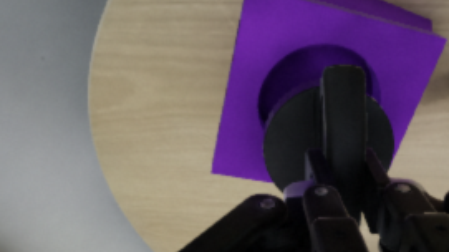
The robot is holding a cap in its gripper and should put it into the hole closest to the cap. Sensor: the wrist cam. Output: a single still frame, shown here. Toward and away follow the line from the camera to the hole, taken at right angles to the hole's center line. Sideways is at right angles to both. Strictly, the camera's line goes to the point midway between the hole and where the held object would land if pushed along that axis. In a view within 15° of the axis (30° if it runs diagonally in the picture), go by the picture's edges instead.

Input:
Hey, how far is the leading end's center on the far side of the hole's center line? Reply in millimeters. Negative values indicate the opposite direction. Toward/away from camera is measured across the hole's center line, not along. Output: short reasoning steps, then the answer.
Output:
Leading end at (323, 139), hole at (319, 106)
Gap along the axis ≈ 12.4 mm
Pushed straight in, it lands at (320, 130)
Its miss has a component of 21.5 px farther from the camera
Scale that way ≈ 1.53 px/mm
Offset = 21.5 / 1.53 = 14.1 mm
Final answer: +14.1

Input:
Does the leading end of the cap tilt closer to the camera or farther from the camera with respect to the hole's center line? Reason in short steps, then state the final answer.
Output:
If it were straight, the cap would be seen about 30° from end-on
It's seen about 18° from end-on
Its back end leans 30 - 18 = 12° closer to the camera, so its leading end points farther from the camera
Final answer: Farther

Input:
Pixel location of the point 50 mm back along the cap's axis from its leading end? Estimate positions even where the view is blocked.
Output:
(339, 171)

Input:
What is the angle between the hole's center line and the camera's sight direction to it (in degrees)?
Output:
25°

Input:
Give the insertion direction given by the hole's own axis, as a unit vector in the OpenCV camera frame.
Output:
[-0.11, -0.50, 0.86]

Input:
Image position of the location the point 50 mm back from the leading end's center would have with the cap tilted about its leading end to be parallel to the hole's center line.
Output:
(344, 189)

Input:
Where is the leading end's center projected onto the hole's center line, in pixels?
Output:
(323, 115)
